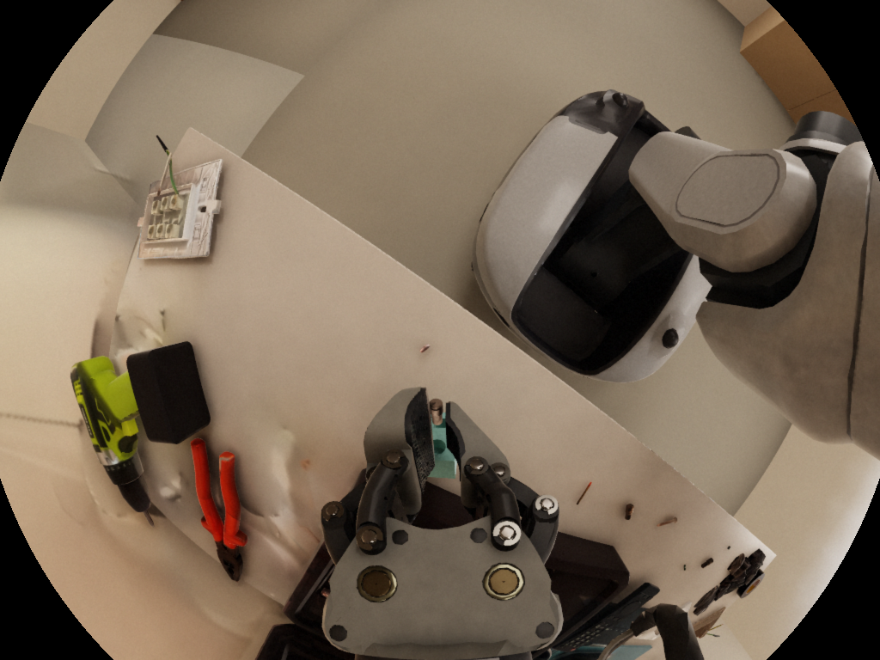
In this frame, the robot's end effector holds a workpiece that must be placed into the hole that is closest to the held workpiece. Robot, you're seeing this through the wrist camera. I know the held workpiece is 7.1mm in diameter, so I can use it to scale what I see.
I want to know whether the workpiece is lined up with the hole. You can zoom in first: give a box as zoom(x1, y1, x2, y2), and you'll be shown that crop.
zoom(380, 370, 480, 470)
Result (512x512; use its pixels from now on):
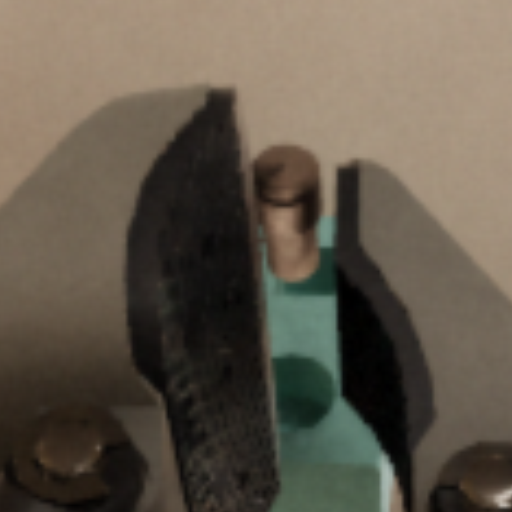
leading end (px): [293, 264]
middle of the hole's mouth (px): [289, 392]
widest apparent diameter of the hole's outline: 92 px
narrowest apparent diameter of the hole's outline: 76 px
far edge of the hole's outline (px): [285, 354]
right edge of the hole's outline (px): [336, 387]
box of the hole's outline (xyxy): [244, 354, 335, 431]
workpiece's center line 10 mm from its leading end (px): [288, 204]
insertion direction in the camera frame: [0.06, 0.80, 0.59]
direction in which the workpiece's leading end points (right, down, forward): [0.05, 0.82, 0.57]
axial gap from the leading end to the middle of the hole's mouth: 21 mm
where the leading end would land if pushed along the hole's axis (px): [305, 371]
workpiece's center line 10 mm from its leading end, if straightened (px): [286, 206]
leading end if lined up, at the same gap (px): [276, 286]
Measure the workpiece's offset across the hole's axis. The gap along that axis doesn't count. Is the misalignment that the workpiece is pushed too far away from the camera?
Yes
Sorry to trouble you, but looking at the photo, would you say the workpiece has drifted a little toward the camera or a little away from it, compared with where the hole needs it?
away
